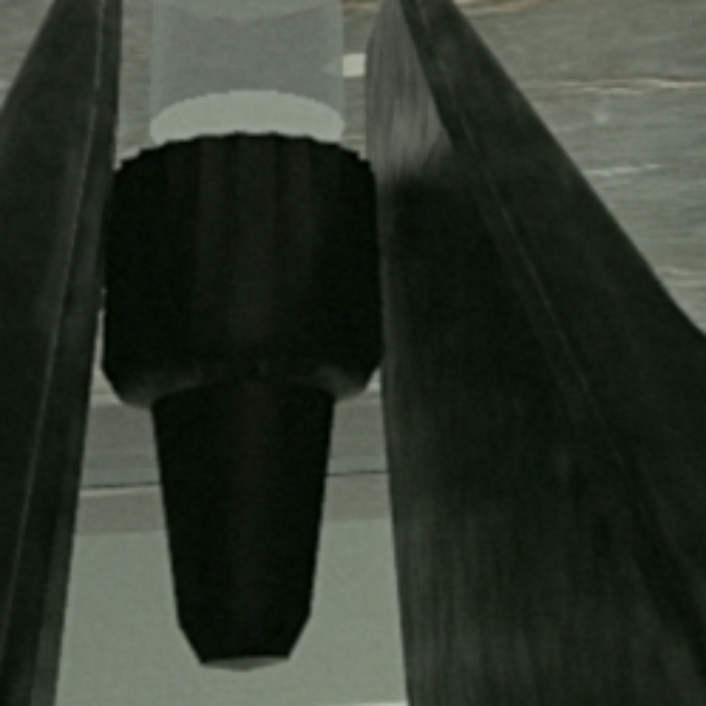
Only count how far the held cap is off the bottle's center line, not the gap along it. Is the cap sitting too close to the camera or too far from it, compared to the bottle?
Too close
